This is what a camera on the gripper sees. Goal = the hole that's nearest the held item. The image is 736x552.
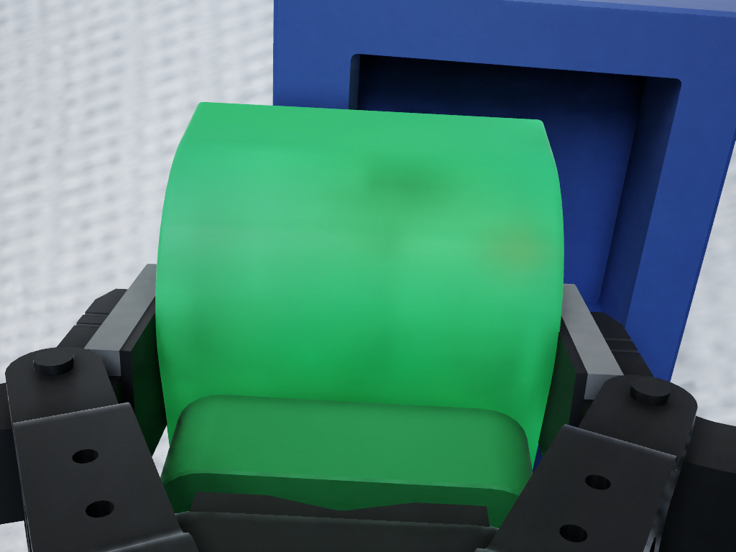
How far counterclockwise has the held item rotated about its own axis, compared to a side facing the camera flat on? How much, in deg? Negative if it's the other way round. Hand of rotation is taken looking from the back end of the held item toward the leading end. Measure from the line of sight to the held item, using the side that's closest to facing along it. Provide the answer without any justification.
1.1
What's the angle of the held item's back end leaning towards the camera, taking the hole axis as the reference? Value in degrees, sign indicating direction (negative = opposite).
-7.7
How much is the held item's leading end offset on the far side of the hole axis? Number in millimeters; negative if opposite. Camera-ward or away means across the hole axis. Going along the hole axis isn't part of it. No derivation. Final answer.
2
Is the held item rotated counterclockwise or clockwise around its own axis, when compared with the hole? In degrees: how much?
0.6° counterclockwise
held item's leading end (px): (363, 255)
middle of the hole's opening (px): (494, 217)
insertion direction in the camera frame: [0.07, -0.46, 0.89]
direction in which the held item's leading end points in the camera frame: [0.03, -0.57, 0.82]
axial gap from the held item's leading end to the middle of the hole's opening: 15 mm
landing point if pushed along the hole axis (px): (368, 225)
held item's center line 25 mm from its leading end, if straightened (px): (352, 318)
